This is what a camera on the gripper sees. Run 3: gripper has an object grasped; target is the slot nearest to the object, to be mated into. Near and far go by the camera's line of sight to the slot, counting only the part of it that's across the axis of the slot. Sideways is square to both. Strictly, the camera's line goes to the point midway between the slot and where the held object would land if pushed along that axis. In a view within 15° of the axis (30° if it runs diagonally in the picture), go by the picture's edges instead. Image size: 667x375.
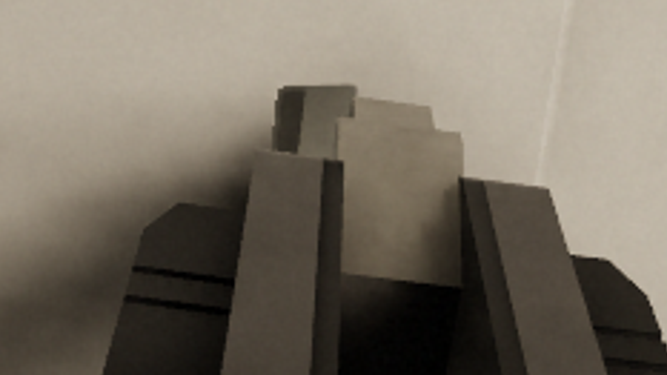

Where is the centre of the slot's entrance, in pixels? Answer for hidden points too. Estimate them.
(306, 190)
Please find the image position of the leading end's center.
(375, 201)
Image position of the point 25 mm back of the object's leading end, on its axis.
(387, 337)
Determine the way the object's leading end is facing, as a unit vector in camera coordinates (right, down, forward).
[-0.02, -0.33, 0.94]
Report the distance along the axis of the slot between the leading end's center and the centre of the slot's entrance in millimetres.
5.9 mm
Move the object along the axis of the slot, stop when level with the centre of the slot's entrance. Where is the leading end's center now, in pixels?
(345, 175)
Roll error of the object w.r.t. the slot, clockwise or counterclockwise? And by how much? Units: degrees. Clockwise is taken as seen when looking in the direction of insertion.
Clockwise, 1°
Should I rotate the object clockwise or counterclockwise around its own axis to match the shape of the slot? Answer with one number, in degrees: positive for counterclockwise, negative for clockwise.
+1
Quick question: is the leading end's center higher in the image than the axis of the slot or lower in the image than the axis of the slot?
Higher
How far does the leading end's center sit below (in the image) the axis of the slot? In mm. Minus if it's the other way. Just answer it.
-3.4
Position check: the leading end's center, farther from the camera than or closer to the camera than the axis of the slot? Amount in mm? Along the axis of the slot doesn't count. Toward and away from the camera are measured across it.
Farther, 2.0 mm
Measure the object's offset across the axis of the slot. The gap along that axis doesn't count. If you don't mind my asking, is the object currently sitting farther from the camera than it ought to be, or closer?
farther
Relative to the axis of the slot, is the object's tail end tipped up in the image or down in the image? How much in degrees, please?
Down, 16°
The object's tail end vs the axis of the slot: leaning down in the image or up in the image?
Down
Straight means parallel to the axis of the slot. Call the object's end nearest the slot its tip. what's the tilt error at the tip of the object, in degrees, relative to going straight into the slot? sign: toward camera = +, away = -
-19°
